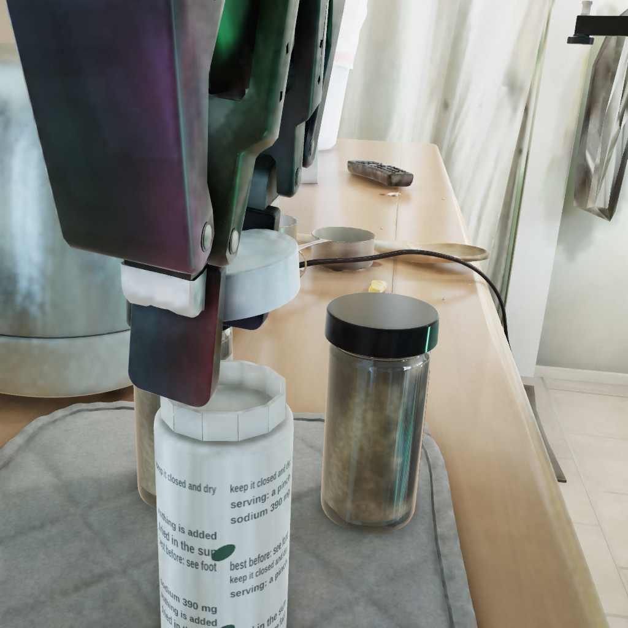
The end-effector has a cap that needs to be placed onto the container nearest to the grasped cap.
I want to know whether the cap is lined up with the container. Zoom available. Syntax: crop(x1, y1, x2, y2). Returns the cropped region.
crop(100, 220, 350, 470)
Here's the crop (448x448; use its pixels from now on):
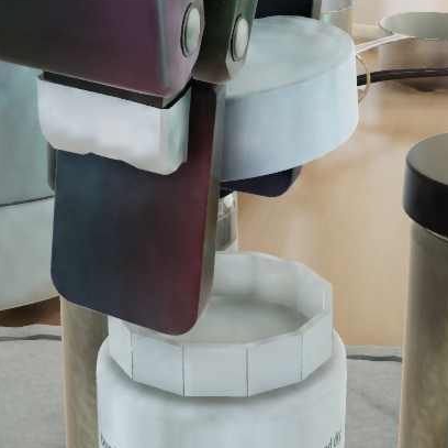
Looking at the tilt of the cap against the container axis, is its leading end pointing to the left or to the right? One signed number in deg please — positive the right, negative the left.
5.2
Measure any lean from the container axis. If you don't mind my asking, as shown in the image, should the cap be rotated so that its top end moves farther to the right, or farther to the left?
Its top end should move 5.2° farther to the right.
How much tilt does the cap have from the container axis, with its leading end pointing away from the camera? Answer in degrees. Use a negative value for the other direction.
2.5
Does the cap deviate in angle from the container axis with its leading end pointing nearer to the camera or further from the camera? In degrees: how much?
2.5° further
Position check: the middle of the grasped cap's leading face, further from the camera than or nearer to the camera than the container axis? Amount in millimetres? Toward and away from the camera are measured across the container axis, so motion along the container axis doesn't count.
4 mm nearer
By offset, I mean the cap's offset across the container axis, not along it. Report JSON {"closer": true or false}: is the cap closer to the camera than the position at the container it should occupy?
{"closer": true}
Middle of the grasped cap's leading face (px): [219, 127]
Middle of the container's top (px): [223, 295]
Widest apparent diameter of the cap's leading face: 281 px
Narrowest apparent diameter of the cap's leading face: 100 px
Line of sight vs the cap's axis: 69.3°
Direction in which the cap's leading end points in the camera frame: [0.04, 0.92, 0.39]
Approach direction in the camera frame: [-0.04, 0.94, 0.34]
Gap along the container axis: 29 mm
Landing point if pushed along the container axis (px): [219, 305]
